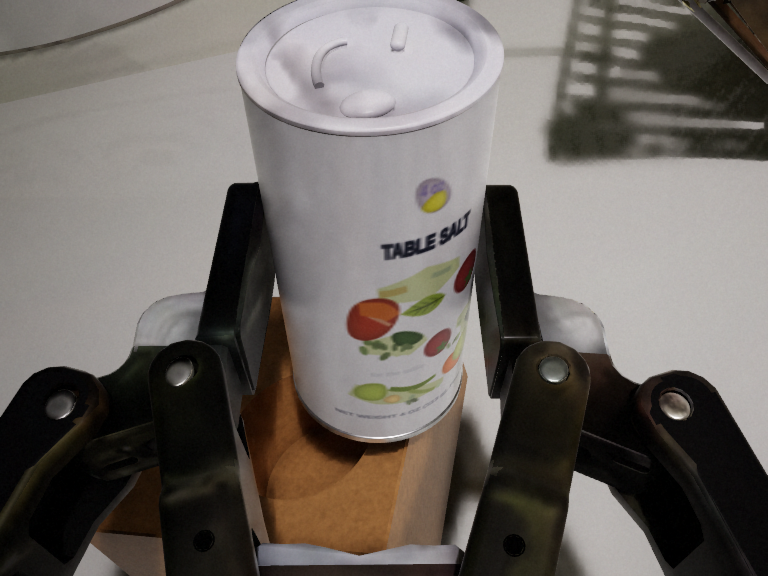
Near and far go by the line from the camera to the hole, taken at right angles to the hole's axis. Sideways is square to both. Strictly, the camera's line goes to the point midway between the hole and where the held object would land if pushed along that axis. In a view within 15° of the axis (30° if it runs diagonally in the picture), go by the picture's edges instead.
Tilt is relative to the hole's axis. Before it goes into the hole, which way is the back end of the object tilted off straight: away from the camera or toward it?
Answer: The back end is tilted 11° toward the camera.
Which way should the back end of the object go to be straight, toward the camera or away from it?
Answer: Away from the camera, by 11°.
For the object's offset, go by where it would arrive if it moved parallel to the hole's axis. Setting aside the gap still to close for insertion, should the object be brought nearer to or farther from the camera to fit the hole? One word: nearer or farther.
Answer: farther
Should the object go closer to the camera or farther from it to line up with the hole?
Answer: Farther
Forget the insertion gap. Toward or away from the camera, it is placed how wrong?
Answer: Too much toward the camera
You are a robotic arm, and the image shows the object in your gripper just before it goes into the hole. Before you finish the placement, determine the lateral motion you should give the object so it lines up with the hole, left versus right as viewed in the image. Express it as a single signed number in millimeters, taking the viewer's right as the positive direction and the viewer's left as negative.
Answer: -25.2 mm
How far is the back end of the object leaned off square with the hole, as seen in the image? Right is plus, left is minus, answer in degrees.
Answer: 11°
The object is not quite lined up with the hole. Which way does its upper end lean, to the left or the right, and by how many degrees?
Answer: To the right, 11°
